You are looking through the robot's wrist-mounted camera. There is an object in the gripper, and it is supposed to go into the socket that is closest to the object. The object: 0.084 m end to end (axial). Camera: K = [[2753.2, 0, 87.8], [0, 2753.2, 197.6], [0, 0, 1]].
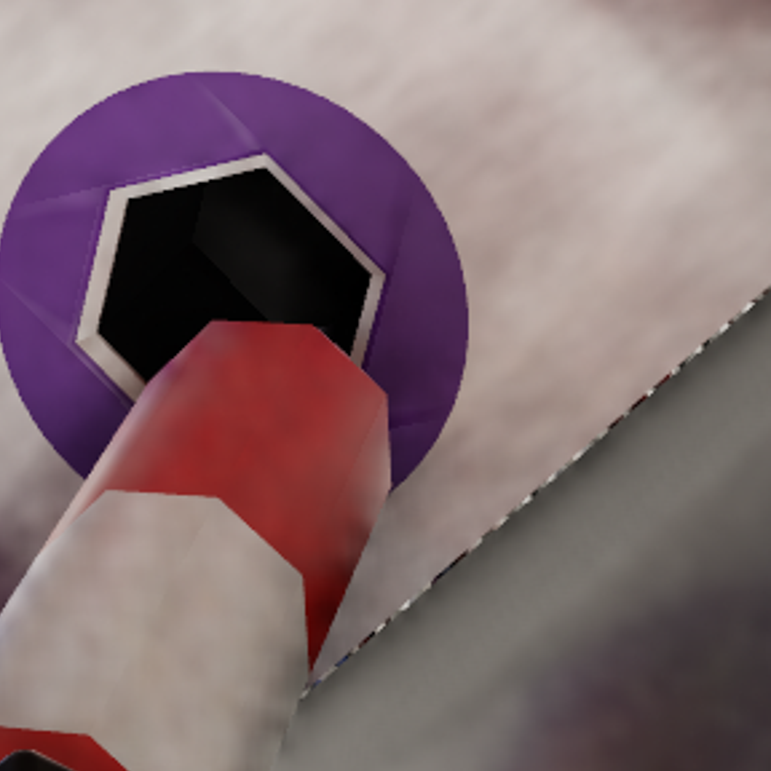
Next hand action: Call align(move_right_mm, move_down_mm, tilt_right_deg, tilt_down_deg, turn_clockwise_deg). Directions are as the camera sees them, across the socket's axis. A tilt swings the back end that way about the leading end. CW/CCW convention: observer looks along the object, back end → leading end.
align(-5.6, -3.4, 0, -8, 0)
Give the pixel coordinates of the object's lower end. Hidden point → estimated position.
(301, 372)
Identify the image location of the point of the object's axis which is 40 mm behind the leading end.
(132, 690)
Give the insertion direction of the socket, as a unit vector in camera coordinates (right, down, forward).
[0.30, -0.24, 0.93]
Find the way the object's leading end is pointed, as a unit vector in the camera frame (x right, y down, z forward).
[0.30, -0.37, 0.88]
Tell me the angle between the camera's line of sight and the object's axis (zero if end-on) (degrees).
29°
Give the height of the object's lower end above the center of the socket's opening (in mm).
1 mm
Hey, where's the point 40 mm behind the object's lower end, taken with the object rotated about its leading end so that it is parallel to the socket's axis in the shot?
(132, 593)
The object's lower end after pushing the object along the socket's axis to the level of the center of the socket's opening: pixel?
(305, 367)
